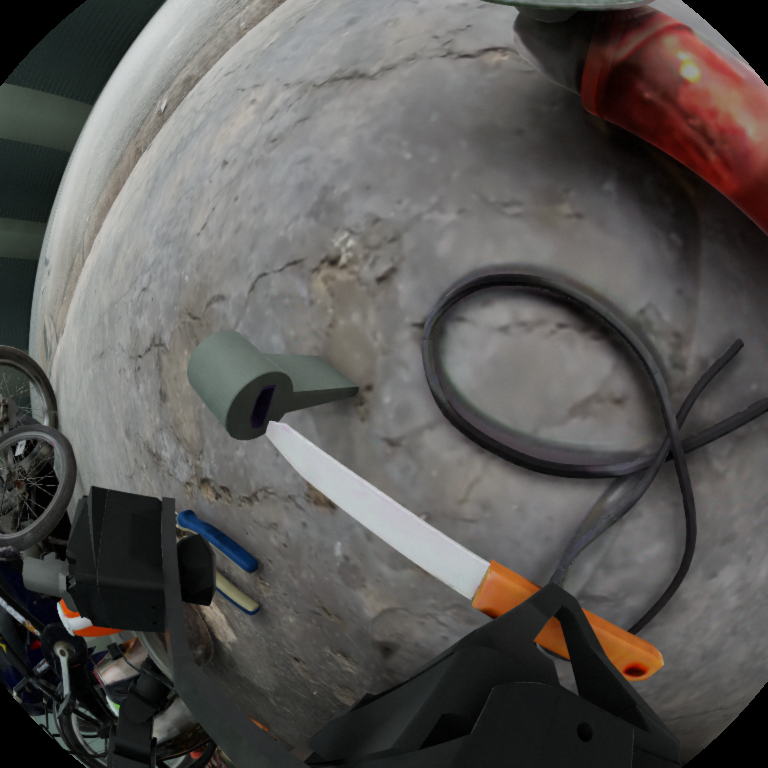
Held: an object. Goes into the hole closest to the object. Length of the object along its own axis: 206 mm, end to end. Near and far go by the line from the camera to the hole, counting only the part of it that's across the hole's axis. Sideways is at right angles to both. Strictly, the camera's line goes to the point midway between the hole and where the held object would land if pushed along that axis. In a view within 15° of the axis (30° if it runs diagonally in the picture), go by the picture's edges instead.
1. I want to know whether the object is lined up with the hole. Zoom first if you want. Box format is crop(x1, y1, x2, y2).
crop(190, 300, 370, 480)
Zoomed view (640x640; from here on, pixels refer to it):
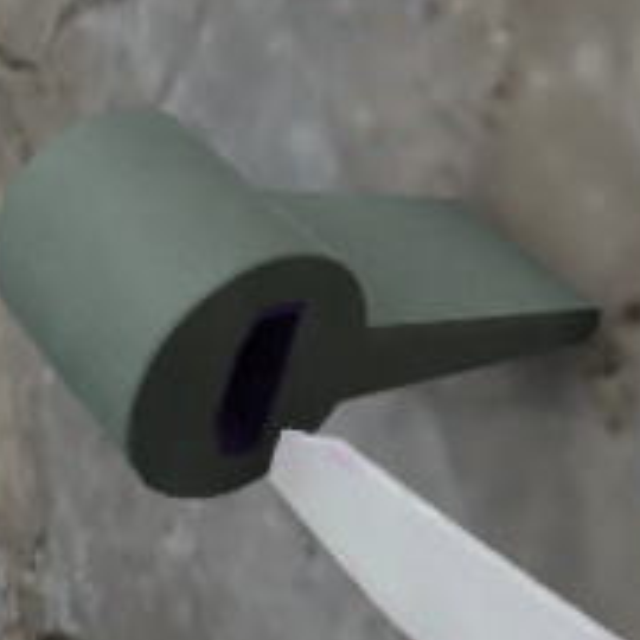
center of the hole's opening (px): (254, 383)
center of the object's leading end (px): (276, 452)
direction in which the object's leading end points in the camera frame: [-0.81, -0.52, 0.29]
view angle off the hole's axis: 54°
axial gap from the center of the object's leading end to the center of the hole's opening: 9 mm
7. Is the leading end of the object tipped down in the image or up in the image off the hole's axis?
down
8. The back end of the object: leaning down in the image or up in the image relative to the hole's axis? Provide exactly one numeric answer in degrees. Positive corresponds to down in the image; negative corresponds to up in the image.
-4
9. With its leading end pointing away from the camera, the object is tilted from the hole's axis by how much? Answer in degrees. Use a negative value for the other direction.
-5
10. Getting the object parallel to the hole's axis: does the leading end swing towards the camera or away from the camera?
away
